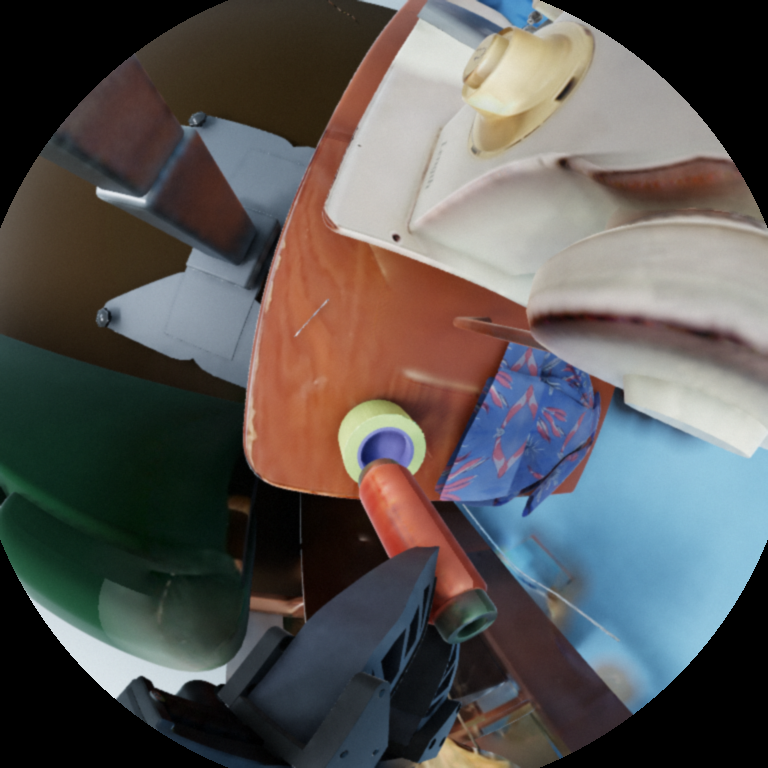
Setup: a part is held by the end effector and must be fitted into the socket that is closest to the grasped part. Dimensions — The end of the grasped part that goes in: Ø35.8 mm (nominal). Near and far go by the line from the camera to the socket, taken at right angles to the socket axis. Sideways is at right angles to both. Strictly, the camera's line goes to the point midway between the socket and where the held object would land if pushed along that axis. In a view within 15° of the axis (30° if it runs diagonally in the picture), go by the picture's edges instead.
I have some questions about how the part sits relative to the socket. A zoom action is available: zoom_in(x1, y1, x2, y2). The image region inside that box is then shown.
zoom_in(230, 340, 520, 630)
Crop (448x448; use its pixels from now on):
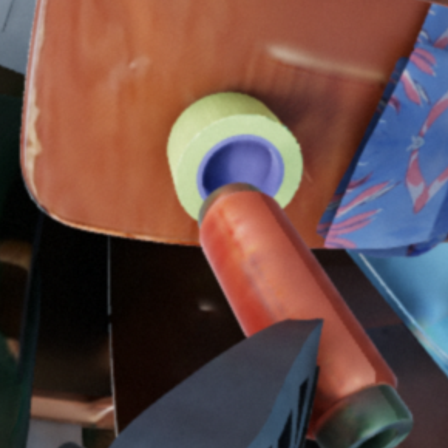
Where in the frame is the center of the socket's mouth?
[241, 176]
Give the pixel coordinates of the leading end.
[234, 214]
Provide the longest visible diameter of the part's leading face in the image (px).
73
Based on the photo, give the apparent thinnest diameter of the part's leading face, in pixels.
59
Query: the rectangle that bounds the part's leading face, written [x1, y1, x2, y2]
[197, 182, 268, 245]
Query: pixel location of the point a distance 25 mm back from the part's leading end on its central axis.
[253, 247]
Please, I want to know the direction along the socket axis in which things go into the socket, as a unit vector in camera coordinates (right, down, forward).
[-0.25, -0.24, 0.94]
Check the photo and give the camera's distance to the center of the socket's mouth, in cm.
21.7 cm
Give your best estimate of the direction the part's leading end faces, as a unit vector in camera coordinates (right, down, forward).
[-0.31, -0.21, 0.93]
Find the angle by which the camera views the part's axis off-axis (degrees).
36.0
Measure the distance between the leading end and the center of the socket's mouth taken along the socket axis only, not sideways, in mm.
29.7
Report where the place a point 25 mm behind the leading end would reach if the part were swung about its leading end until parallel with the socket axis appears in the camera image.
[250, 249]
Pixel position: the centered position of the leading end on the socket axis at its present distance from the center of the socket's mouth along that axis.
[259, 208]
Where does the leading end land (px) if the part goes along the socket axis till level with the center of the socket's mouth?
[219, 182]
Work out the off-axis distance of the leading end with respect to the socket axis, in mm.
11.3
